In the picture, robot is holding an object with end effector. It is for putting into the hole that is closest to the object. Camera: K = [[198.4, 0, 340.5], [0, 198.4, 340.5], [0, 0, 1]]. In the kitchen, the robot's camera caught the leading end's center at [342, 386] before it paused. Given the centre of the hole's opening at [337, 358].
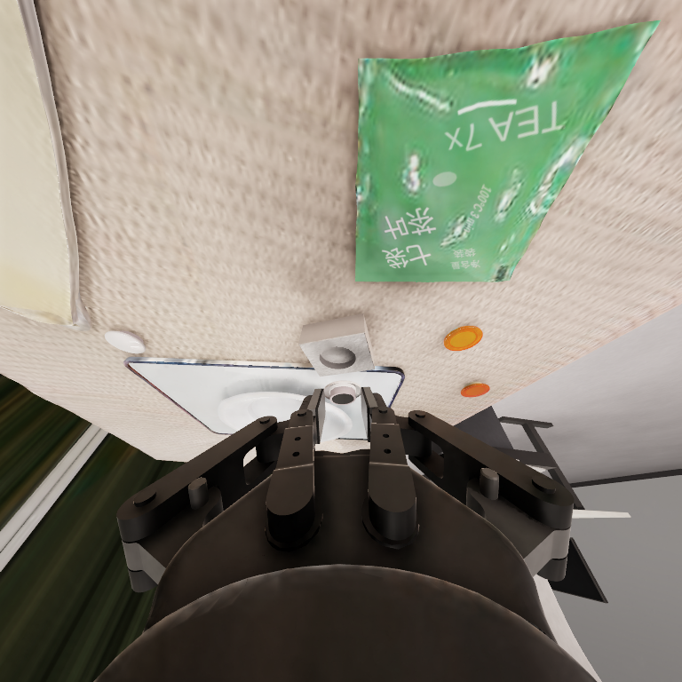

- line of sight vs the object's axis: 60°

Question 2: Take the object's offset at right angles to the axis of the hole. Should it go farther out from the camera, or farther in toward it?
Farther in toward the camera, 5.3 mm.

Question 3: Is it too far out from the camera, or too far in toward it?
Too far out from the camera, 5.3 mm.
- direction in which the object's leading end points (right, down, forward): [-0.04, -0.73, 0.68]
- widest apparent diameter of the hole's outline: 36 px
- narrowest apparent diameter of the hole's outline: 22 px
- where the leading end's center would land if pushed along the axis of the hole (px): [342, 362]
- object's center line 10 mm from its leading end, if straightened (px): [342, 398]
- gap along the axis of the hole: 22.6 mm
